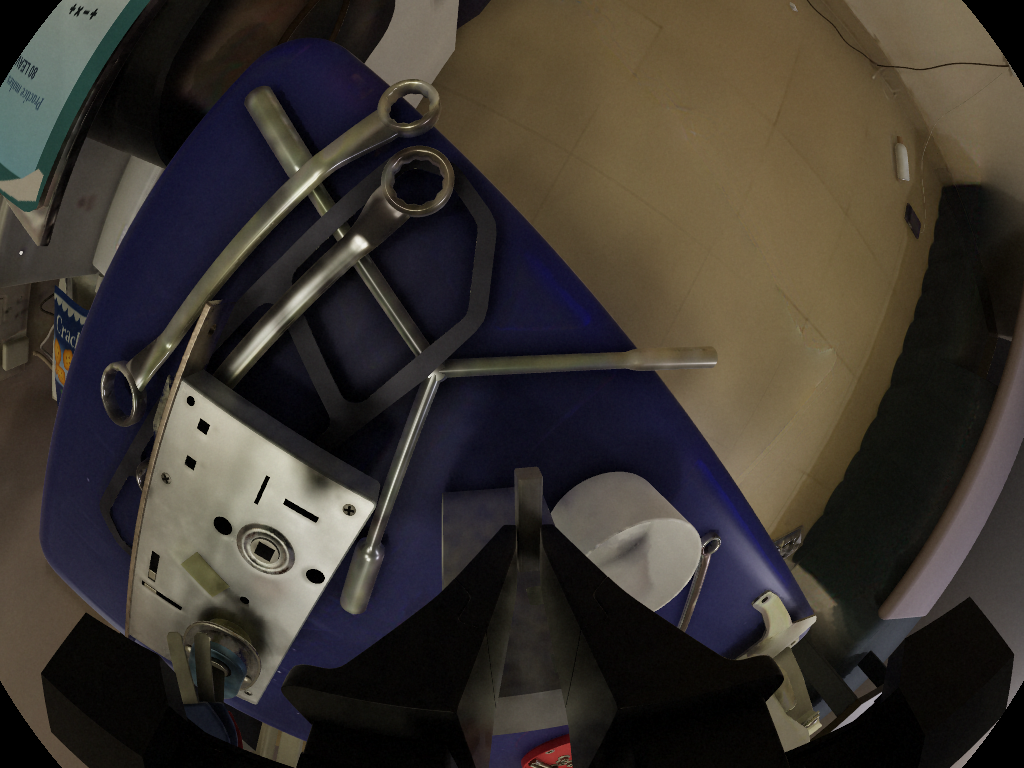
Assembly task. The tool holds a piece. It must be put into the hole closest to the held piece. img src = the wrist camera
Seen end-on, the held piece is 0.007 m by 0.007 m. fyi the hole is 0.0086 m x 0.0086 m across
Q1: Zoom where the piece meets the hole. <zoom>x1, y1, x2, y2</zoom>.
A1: <zoom>410, 460, 610, 660</zoom>
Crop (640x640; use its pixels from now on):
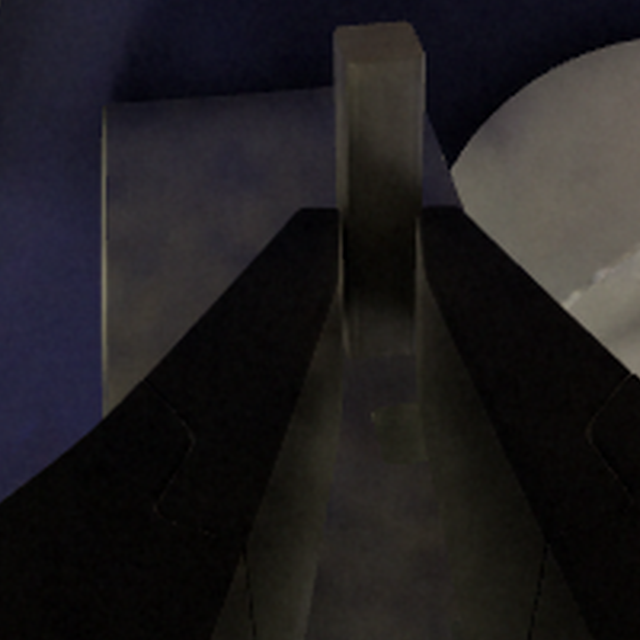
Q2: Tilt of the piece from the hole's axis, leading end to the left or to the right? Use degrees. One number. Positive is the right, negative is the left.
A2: 0
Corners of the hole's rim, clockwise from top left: (370, 408), (450, 397), (468, 454), (384, 466)
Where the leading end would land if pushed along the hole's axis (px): (377, 430)
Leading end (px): (378, 337)
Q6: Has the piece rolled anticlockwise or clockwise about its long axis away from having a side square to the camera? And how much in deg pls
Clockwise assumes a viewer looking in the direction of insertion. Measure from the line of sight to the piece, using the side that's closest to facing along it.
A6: 10 degrees anticlockwise
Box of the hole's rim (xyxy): [370, 397, 468, 466]
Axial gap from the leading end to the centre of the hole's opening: 13.8 mm
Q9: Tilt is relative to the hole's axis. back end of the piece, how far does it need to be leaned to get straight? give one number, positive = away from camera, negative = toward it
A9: -4°
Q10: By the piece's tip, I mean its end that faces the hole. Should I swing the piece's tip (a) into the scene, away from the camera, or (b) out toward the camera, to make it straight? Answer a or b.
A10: a
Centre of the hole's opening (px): (418, 431)
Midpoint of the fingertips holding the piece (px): (387, 234)
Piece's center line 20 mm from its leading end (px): (378, 166)
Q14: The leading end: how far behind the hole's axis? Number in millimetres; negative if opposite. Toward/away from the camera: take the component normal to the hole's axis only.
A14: 0.1
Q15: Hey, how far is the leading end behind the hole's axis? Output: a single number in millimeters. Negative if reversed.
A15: 0.1
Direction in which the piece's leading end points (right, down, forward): [0.02, 0.97, 0.23]
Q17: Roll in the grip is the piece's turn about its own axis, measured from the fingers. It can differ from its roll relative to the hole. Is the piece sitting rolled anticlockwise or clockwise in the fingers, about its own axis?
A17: Anticlockwise
